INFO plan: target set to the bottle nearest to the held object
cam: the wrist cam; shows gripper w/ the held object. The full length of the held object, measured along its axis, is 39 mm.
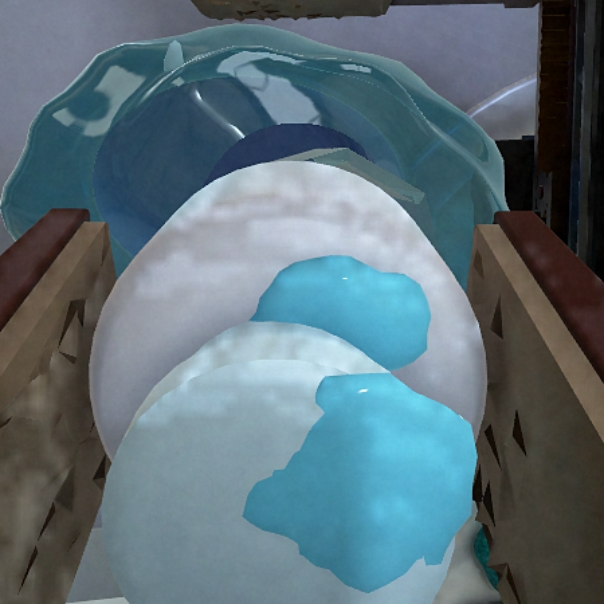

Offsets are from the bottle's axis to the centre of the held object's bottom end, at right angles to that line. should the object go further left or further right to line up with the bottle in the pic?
further right
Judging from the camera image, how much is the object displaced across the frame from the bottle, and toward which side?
5.0 mm toward the left
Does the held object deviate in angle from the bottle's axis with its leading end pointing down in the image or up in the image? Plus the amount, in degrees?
Up, 5 degrees
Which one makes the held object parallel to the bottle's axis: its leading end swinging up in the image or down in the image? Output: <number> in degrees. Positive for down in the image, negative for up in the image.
5
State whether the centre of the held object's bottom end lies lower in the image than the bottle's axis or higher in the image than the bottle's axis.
Lower
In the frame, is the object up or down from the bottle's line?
It's down from the line in the frame.
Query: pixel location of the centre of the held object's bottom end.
[291, 312]
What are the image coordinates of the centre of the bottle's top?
[332, 267]
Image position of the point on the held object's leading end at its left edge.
[140, 309]
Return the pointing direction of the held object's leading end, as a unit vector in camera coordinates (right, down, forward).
[0.02, -0.21, 0.98]
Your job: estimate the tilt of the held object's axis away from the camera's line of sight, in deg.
17 degrees
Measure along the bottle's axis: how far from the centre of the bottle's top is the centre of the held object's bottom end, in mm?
Unclear from nearly end-on: roughly 0 to 10 mm. A side view would help.
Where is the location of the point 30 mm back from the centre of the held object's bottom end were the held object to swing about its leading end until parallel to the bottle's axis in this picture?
[354, 408]
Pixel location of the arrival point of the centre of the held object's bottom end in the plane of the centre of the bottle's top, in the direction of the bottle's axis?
[285, 304]
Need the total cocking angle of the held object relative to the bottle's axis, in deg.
10 degrees
